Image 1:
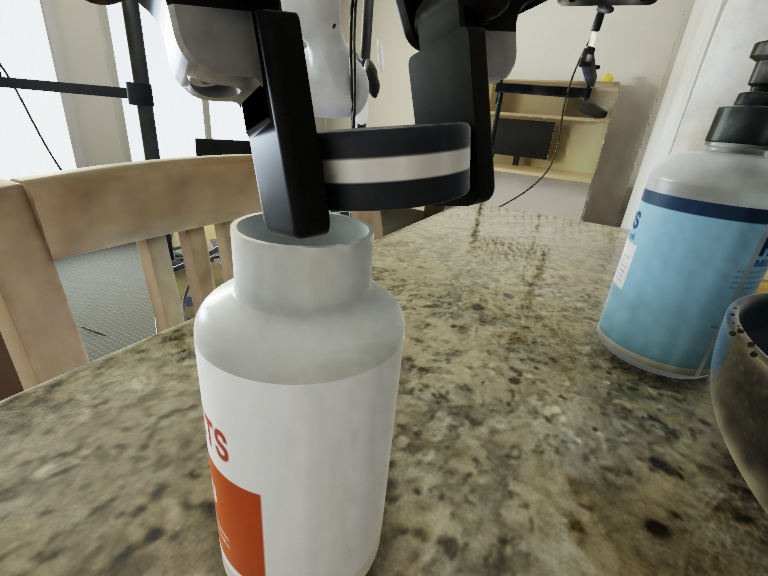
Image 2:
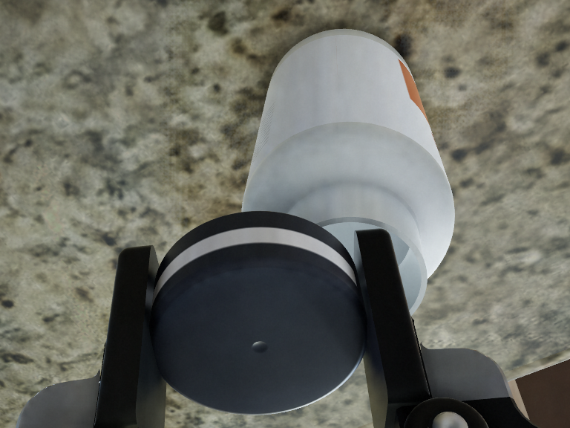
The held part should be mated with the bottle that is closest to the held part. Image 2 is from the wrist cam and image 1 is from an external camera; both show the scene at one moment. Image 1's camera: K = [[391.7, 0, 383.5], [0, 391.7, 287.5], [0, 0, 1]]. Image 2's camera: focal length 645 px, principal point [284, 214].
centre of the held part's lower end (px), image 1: [383, 193]
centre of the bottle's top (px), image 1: [304, 226]
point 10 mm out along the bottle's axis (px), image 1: [304, 180]
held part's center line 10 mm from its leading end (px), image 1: [380, 148]
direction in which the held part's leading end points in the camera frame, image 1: [0.06, 0.92, 0.39]
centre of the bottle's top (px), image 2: [349, 282]
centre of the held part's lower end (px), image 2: [257, 292]
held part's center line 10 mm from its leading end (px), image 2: [259, 329]
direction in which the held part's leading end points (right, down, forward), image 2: [-0.06, -0.58, 0.82]
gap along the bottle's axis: 7.5 mm
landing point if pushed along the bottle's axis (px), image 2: [260, 269]
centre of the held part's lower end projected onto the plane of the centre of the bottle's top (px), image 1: [380, 224]
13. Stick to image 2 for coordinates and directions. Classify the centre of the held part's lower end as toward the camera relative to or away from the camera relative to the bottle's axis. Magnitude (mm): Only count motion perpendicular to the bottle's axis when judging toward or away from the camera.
2.0 mm toward
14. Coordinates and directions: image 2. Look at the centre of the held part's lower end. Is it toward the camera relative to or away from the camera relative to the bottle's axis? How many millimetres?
2.0 mm toward
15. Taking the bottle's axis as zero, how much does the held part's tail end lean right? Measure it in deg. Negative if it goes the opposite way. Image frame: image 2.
7
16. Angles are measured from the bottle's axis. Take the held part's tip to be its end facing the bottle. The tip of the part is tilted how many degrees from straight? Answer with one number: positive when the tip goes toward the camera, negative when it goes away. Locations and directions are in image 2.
+4°
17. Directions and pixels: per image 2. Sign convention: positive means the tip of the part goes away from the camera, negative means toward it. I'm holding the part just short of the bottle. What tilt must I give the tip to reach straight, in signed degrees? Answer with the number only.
4
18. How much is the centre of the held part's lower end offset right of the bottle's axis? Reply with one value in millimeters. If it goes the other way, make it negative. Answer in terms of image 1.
17.7
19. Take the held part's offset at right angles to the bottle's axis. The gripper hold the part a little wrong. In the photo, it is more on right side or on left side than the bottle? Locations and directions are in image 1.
Right side
